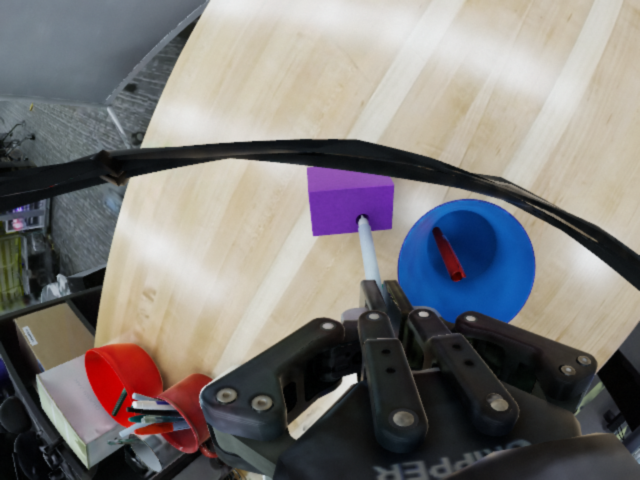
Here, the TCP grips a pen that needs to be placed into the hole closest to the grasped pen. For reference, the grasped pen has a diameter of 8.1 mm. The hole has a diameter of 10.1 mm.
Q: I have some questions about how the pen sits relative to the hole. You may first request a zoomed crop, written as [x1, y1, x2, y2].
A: [310, 190, 410, 290]
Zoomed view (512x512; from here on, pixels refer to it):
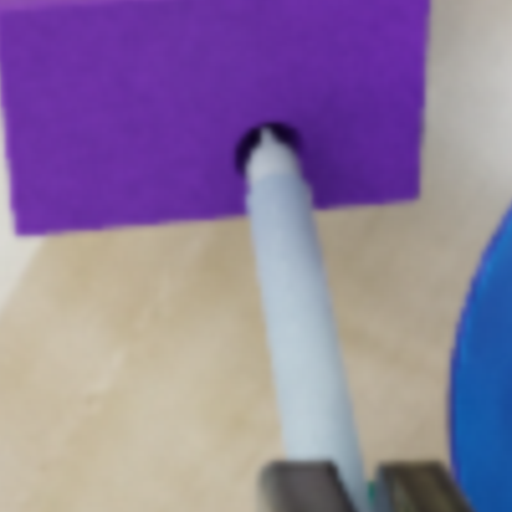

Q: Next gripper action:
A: Swing the pen's back end 4° right and 5° to the near side, pivoting on its leading end. Shift the pen 4.9 mm to the far side. Then slide it straight in.

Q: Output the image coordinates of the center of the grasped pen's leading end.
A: (266, 129)

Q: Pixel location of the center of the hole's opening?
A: (270, 154)

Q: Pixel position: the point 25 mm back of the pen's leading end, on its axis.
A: (289, 255)

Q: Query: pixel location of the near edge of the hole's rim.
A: (261, 124)

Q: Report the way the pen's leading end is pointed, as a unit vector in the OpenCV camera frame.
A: [-0.01, -0.67, 0.74]

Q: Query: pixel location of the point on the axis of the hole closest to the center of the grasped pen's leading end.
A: (272, 159)

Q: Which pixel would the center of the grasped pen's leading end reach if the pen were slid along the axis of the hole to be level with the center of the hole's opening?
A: (265, 124)
